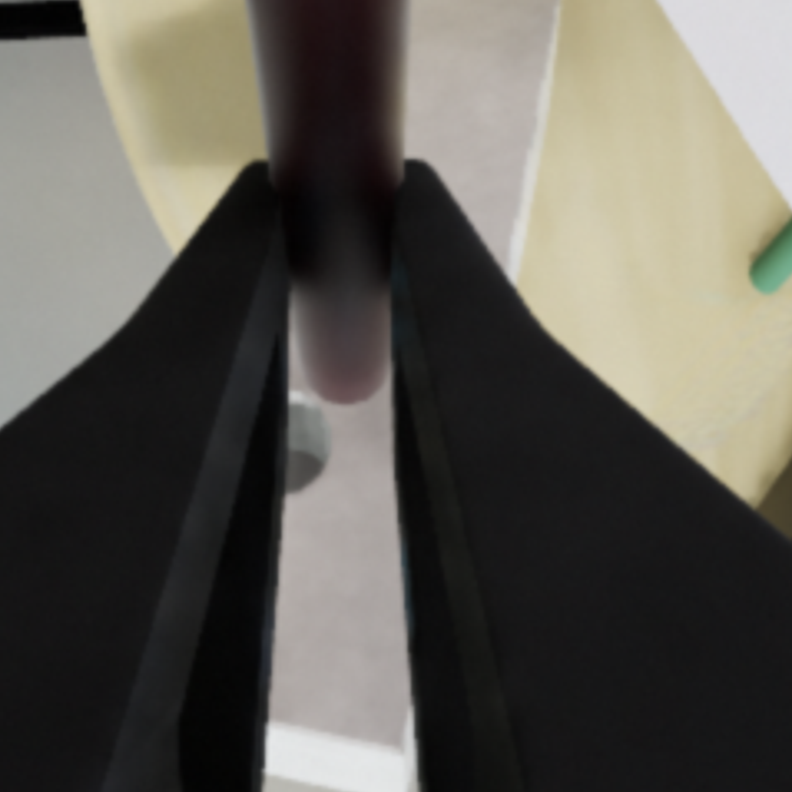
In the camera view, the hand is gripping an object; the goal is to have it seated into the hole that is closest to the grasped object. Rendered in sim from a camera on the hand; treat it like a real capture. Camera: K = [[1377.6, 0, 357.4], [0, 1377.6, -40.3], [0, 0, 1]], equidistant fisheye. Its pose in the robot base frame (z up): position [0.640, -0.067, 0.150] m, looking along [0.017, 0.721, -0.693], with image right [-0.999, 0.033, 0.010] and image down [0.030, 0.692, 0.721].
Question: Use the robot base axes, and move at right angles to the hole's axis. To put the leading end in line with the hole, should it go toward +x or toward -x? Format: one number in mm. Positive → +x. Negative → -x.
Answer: 9
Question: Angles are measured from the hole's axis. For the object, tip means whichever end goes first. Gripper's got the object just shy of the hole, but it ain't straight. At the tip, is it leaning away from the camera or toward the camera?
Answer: Away
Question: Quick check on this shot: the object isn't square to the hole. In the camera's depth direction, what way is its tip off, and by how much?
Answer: Away from the camera, 9°
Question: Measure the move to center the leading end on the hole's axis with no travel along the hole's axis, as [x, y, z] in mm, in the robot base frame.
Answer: [8.9, 0.0, 2.8]
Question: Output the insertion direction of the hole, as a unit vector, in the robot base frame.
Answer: [0.00, 1.00, 0.00]
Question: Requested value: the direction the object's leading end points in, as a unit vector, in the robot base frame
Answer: [0.02, 0.99, -0.16]
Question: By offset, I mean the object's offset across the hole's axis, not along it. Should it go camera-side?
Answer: Yes.
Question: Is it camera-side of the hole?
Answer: No.
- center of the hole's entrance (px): (277, 441)
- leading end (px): (345, 358)
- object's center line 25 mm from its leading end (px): (341, 277)
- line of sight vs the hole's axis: 24 degrees
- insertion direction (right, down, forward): [0.03, 0.69, 0.72]
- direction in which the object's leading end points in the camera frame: [0.01, 0.57, 0.82]
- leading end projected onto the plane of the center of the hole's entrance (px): (351, 419)
